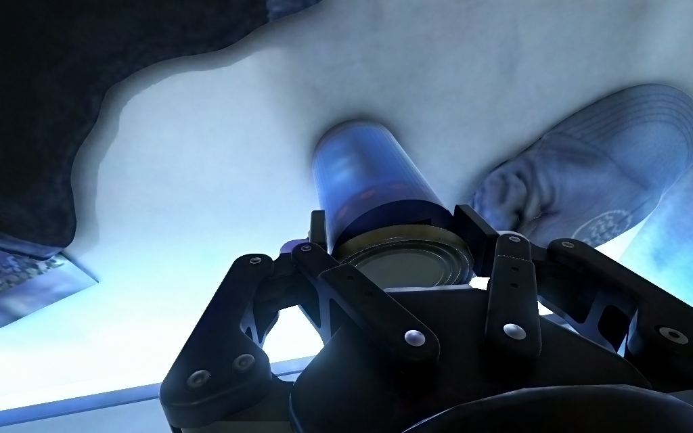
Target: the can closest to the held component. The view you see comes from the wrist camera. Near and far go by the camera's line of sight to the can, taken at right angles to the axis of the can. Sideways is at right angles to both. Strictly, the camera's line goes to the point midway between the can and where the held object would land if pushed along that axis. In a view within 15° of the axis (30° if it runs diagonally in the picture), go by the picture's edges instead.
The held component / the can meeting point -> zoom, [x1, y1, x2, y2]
[280, 70, 590, 380]
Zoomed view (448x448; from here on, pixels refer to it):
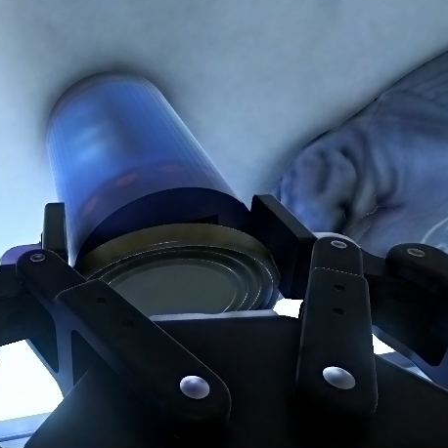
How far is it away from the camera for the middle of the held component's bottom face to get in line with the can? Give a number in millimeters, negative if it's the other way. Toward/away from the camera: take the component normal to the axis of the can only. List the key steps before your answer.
Leading end at [166, 292], can at [167, 266]
Gap along the axis ≈ 14.8 mm
Pushed straight on, it lands at [154, 263]
Its miss has a component of 7.9 px towards the camera
Scale that way ≈ 1.77 px/mm
Offset = 7.9 / 1.77 = 4.5 mm
So: +4.5
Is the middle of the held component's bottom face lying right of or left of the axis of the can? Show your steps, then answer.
Leading end at [166, 292], can at [167, 266]
Gap along the axis ≈ 14.8 mm
Pushed straight on, it lands at [154, 263]
Its miss has a component of 11.2 px left
Scale that way ≈ 2.66 px/mm
Offset = 11.2 / 2.66 = 4.2 mm
So: left
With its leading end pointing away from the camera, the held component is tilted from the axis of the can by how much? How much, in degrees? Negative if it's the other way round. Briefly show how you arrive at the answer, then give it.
If it were straight, the held component would be seen about 52° from end-on
It's seen about 59° from end-on
Its back end leans 59 - 52 = 7° away from the camera, so its leading end points towards the camera
So: -7
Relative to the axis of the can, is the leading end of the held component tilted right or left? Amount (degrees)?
9° right
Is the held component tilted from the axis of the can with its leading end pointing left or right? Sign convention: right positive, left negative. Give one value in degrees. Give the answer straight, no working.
+9
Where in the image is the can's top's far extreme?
[188, 318]
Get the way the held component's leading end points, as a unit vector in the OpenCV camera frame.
[-0.07, -0.73, 0.68]
